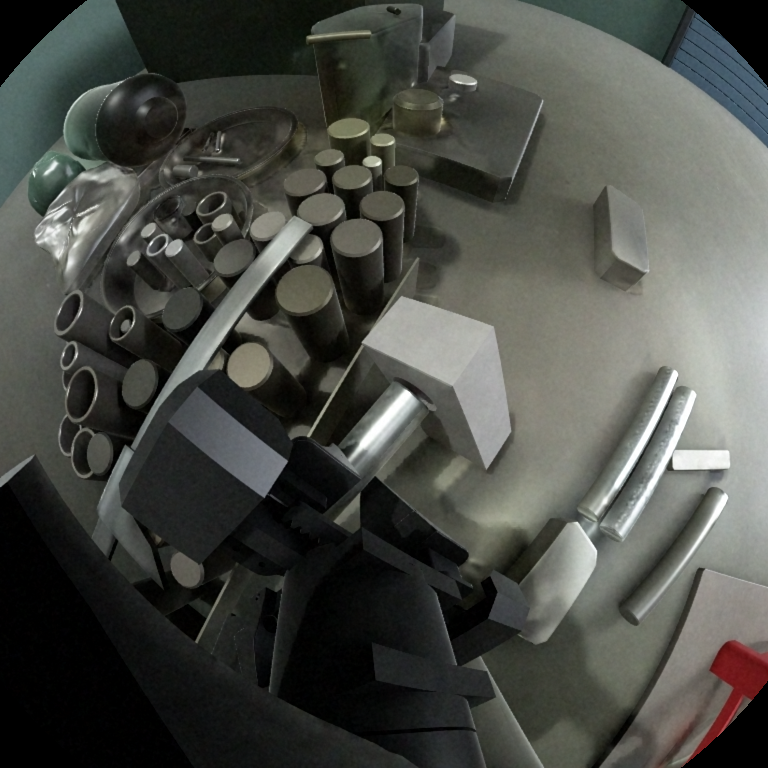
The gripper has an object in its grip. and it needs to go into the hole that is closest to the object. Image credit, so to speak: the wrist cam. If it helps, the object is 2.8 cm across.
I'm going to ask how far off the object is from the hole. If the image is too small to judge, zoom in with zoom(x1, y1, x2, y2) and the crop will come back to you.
zoom(340, 330, 500, 490)
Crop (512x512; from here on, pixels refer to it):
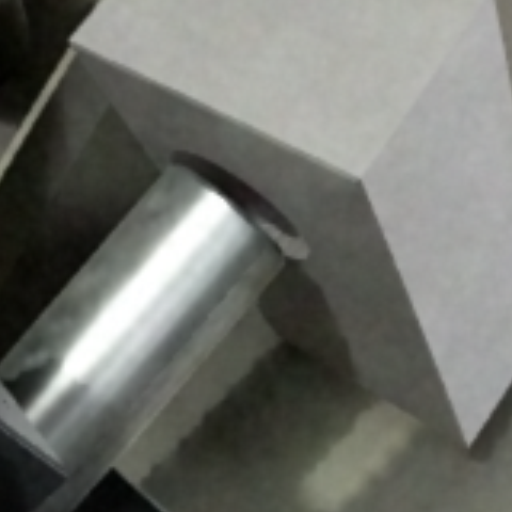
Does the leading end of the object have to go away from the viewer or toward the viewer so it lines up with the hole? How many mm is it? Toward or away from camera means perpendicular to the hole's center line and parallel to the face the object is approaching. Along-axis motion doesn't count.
Can't tell exactly from this view: probably between 0 mm and 11 mm away. A closer look or another angle would help.
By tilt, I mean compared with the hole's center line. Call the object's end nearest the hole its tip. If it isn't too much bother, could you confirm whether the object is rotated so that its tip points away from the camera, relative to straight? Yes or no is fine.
No
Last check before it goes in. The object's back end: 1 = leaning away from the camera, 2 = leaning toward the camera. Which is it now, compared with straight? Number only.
1
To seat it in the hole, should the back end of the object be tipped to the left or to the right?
right
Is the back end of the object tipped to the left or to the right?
left
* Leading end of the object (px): (231, 210)
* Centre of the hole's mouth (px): (238, 205)
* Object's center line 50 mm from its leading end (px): (56, 414)
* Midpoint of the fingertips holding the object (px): (42, 436)
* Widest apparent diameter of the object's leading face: 150 px
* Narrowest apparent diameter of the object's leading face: 16 px
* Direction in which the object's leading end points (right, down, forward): [0.65, -0.76, 0.08]
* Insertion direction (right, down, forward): [0.61, -0.77, 0.21]
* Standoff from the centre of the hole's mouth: 2 mm
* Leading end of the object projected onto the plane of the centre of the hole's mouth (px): (238, 200)
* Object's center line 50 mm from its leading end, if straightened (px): (65, 425)
